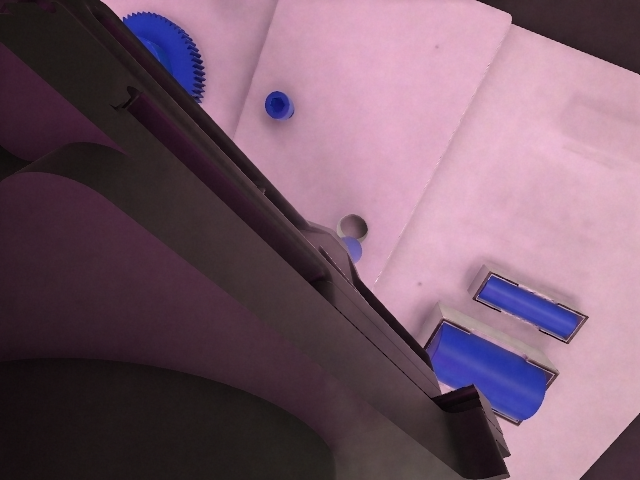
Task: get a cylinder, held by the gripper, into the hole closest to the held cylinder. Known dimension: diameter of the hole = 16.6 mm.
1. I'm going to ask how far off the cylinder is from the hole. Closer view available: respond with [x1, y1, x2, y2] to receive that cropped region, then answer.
[280, 170, 400, 290]
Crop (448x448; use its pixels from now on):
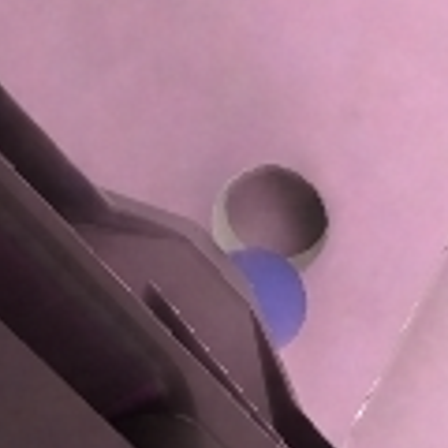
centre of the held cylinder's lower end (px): [254, 301]
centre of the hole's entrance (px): [269, 223]
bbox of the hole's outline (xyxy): [213, 167, 327, 278]
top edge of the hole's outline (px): [270, 166]
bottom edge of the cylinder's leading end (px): [251, 355]
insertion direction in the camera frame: [0.19, -0.23, 0.96]
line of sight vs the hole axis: 13°
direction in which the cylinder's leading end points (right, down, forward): [0.36, -0.07, 0.93]
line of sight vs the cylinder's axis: 17°
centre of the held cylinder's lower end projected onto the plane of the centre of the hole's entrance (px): [257, 293]
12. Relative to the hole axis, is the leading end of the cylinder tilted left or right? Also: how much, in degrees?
Hard to tell from this view: probably between 9° left and 28° right. I'd look again from closer, or from another side.
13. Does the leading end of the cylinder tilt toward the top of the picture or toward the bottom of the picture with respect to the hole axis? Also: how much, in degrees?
Unclear from this view: somewhere between 13° up and 23° down. A closer look or another angle would help.
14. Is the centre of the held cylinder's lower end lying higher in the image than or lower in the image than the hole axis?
lower
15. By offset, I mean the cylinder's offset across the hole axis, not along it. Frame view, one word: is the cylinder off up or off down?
down
